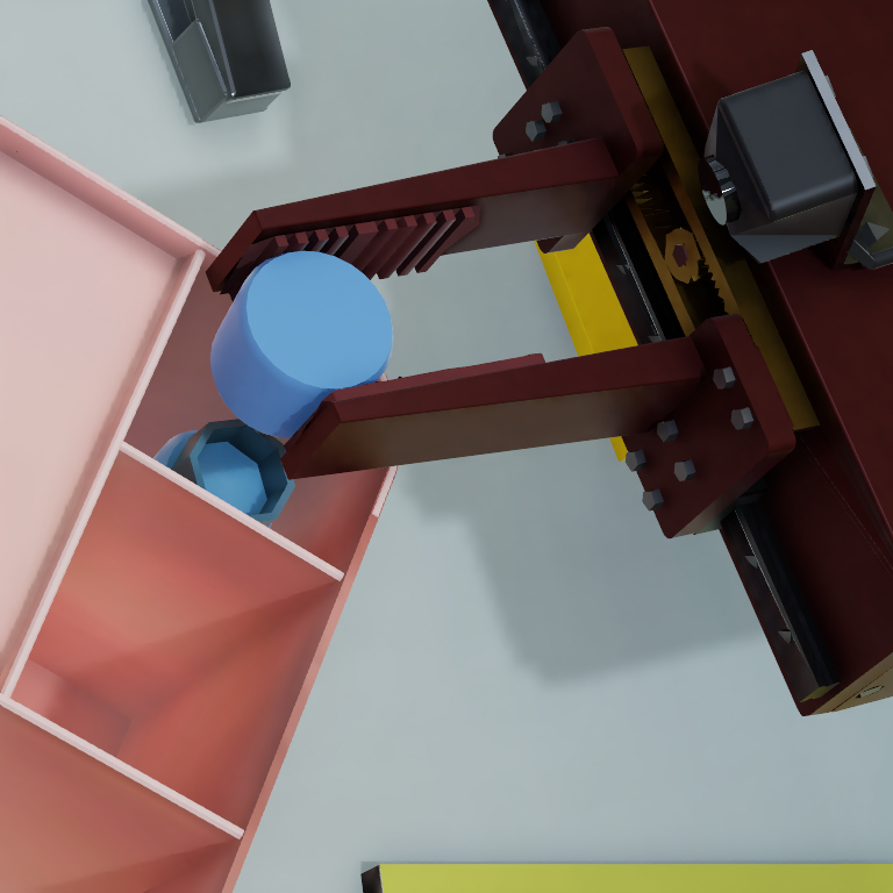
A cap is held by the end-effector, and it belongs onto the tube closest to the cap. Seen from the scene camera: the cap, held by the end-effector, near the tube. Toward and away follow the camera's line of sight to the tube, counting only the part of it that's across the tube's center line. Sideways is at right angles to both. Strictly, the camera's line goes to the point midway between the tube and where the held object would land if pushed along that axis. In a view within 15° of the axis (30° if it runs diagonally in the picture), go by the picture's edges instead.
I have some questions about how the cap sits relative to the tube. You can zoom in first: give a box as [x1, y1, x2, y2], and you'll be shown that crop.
[0, 340, 380, 720]
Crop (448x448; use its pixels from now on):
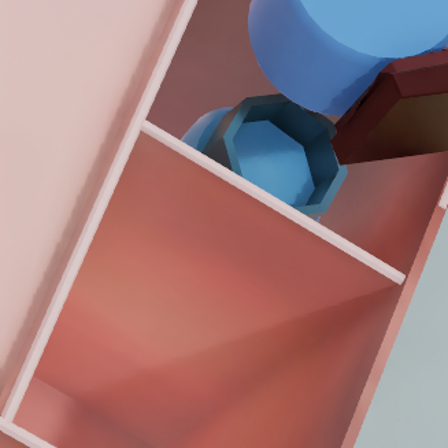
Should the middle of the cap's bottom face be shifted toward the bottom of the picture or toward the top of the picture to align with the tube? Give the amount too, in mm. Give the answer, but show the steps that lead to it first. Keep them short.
Leading end at (327, 42), tube at (286, 154)
Gap along the axis ≈ 22.3 mm
Pushed straight on, it lands at (262, 95)
Its miss has a component of 61.2 px toward the top of the picture
Scale that way ≈ 6.66 px/mm
Offset = 61.2 / 6.66 = 9.2 mm
So: 9.2 mm down
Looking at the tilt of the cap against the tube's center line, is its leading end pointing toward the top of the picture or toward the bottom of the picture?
Down
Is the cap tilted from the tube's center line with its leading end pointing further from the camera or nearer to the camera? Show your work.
If it were straight, the cap would be seen about 35° from end-on
It's seen about 34° from end-on
Its rear end leans 35 - 34 = 1° nearer to the camera, so its leading end points further from the camera
So: Further
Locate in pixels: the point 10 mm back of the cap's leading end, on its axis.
(350, 11)
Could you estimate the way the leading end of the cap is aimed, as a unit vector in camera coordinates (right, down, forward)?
[-0.37, 0.43, 0.82]
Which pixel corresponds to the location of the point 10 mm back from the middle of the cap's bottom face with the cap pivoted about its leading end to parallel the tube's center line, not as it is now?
(358, 17)
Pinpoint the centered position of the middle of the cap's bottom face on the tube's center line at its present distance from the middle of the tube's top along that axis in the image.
(353, 102)
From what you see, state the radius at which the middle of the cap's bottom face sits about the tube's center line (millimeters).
9.7
